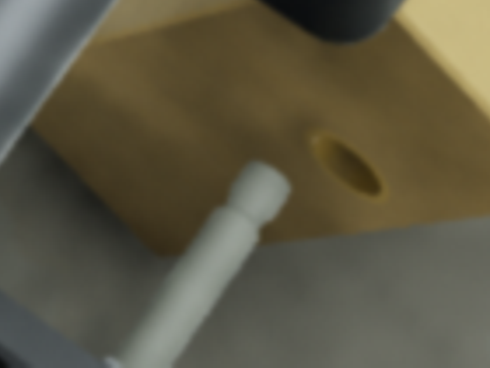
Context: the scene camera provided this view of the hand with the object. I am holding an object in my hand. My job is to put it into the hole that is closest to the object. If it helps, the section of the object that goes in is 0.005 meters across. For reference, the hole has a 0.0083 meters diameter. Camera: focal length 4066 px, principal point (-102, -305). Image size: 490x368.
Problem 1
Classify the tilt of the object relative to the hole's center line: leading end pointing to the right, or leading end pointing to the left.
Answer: Left
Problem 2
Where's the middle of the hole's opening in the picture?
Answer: (346, 165)
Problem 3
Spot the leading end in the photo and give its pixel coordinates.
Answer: (270, 176)
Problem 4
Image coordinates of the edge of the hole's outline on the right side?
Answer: (379, 193)
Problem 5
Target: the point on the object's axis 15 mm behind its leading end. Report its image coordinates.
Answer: (185, 297)
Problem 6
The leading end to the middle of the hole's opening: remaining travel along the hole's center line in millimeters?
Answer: 7 mm
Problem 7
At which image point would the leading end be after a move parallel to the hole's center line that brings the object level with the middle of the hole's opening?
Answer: (314, 123)
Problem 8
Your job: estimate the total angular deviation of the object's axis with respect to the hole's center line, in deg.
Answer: 5 deg
